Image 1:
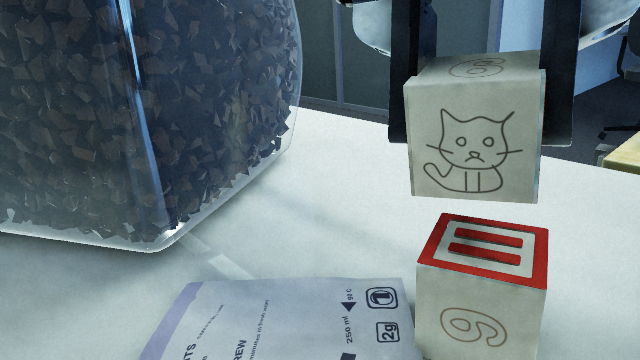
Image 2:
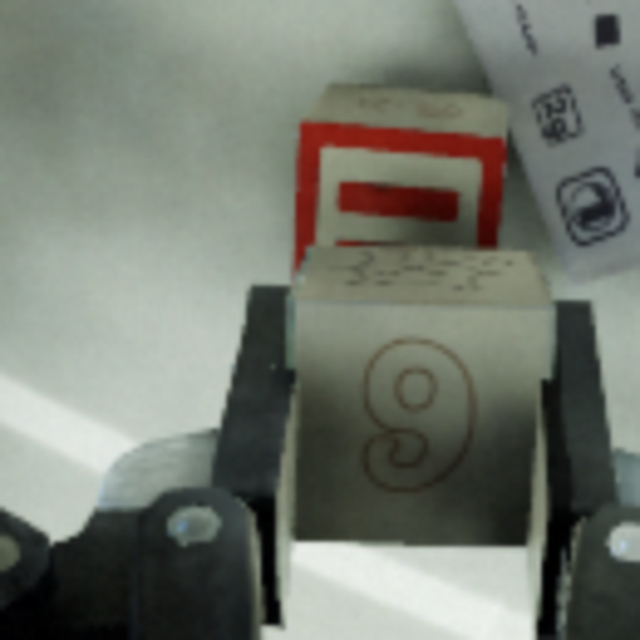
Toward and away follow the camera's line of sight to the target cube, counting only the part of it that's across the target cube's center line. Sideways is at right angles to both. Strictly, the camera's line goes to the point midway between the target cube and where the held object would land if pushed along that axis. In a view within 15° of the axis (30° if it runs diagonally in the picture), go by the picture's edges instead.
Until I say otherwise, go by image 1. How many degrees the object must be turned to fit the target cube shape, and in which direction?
2.2° clockwise
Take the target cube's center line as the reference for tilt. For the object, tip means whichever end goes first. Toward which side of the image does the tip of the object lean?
Right
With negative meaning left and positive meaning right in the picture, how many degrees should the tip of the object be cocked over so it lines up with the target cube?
-4.0°
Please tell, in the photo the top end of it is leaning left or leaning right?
left
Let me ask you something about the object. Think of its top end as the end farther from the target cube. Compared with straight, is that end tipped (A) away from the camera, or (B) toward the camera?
B
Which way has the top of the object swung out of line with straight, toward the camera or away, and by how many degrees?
Toward the camera, 5.6°
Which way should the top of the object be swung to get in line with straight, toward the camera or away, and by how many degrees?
Away from the camera, 5.6°
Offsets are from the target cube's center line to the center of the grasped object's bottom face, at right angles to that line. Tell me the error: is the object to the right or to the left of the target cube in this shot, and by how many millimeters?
To the left, 4 millimeters
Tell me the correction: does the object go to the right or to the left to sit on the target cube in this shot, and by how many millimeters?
To the right, 4 millimeters
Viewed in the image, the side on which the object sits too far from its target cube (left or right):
Left
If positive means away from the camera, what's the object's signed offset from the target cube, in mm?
+13 mm
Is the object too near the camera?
No
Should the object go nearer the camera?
Yes
